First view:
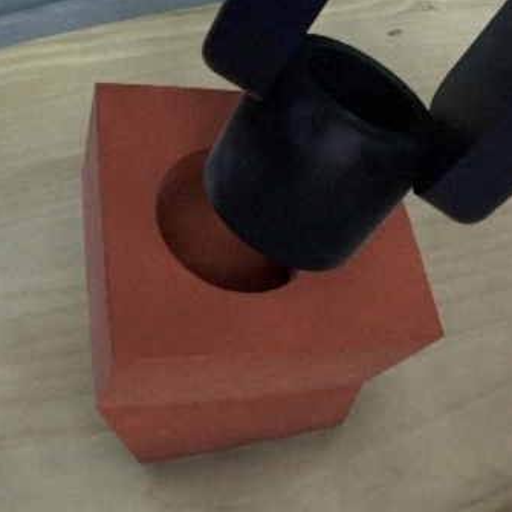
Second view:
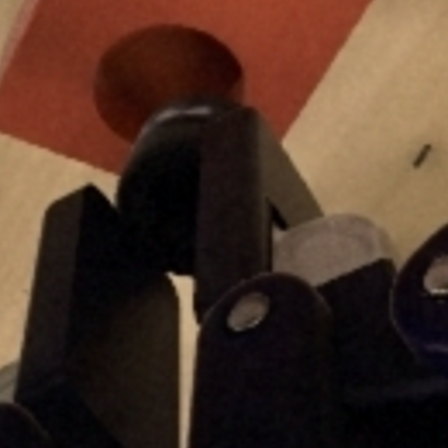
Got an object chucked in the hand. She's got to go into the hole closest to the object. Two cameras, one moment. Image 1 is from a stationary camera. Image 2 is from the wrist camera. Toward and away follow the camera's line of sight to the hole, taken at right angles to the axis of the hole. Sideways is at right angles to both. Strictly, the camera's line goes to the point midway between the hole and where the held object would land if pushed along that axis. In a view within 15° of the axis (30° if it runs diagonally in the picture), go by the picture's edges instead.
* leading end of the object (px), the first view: [284, 200]
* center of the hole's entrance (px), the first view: [239, 214]
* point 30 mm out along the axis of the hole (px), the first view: [327, 66]
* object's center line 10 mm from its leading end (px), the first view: [328, 138]
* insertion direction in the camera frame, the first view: [-0.26, 0.49, 0.83]
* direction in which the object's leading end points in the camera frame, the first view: [-0.40, 0.65, 0.65]
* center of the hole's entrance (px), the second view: [169, 90]
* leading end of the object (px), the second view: [204, 160]
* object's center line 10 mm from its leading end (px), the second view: [196, 191]
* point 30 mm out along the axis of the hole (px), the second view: [160, 224]
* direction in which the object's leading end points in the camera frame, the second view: [0.09, -0.32, 0.94]
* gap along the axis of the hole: 14 mm
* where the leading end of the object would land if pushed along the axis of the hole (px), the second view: [206, 104]
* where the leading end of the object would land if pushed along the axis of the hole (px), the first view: [248, 254]

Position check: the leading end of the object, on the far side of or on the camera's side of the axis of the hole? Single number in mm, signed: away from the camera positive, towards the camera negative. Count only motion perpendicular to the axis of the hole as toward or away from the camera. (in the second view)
2

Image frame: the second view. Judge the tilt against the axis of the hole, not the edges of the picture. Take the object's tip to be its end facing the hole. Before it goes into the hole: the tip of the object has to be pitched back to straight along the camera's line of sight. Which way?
Toward the lens

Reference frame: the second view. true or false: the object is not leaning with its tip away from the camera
false

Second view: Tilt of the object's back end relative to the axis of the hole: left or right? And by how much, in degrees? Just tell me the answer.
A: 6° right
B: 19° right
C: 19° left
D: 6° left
D

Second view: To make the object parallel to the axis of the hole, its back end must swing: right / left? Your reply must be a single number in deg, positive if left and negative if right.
-6

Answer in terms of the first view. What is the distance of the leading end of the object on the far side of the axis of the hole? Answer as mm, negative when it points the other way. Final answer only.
-5

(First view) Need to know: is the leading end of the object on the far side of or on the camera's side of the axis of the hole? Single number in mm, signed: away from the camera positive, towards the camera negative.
-5
